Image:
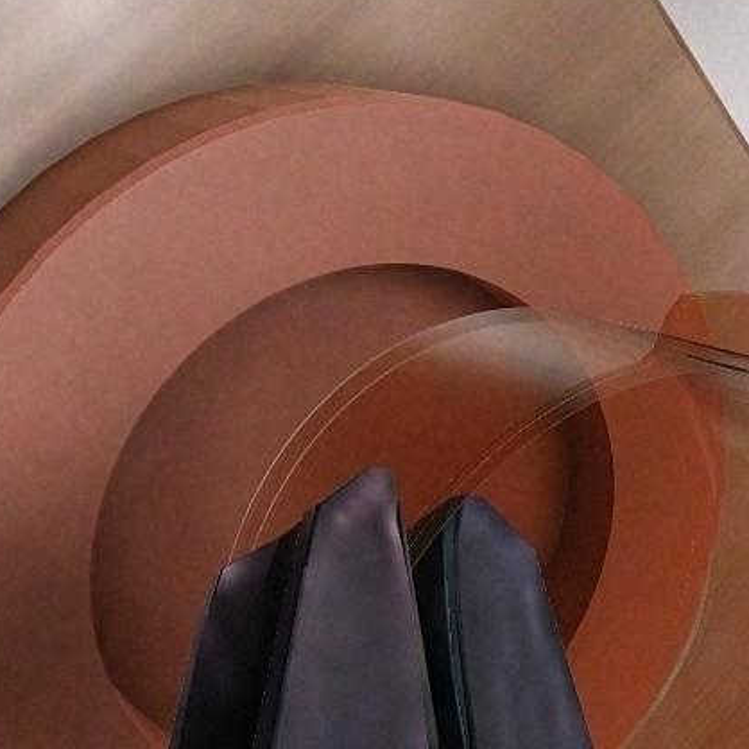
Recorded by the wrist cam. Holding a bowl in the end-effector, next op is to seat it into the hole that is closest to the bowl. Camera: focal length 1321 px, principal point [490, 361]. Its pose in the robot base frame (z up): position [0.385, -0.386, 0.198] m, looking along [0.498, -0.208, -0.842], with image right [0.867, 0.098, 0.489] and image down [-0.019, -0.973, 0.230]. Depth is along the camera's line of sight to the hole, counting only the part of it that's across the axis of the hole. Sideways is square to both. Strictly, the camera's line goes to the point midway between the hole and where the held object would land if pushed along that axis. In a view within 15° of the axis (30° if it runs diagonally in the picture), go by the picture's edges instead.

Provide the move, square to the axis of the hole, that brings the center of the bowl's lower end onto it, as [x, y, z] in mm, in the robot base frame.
[-7.4, -0.7, 0.0]
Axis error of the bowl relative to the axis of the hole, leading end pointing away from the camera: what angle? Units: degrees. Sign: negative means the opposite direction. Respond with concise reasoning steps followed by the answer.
If it were straight, the bowl would be seen about 38° from end-on
It's seen about 38° from end-on
Its tail end leans 38 - 38 = 0°
Answer: 0
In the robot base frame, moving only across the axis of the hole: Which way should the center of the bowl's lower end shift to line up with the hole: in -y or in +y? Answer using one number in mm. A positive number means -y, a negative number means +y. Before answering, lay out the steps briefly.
Move down in the image ≈ 5.1 mm, along [-0.62, -0.78, 0.00]
Move away from the camera ≈ -5.4 mm, along [0.78, -0.62, 0.00]
y: 5.1 × -0.78 + -5.4 × -0.62 = -0.6 mm
Answer: 0.6
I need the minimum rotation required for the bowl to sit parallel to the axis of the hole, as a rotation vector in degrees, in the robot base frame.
[0, 0, 0]
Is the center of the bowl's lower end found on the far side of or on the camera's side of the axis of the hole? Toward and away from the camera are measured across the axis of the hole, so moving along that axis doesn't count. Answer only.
Far side
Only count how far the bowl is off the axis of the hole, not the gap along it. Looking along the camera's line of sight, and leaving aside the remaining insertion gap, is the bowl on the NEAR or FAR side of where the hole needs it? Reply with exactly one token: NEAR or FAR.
FAR
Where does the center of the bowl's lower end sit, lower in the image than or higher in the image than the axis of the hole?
Higher
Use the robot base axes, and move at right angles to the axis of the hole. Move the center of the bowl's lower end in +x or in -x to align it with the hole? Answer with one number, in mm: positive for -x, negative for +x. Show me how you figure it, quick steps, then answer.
Move down in the image ≈ 5.1 mm, along [-0.62, -0.78, 0.00]
Move away from the camera ≈ -5.4 mm, along [0.78, -0.62, 0.00]
x: 5.1 × -0.62 + -5.4 × 0.78 = -7.4 mm
Answer: 7.4
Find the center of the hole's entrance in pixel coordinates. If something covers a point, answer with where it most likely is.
[378, 544]
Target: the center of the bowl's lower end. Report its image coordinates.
[492, 587]
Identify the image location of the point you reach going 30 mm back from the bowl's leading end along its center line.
[618, 682]
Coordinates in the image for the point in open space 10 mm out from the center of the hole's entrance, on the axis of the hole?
[408, 568]
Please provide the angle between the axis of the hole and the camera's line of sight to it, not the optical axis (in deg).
33°
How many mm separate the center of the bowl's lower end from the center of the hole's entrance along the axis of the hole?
21.0 mm
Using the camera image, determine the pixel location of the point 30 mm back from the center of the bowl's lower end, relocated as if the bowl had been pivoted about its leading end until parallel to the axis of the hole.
[617, 682]
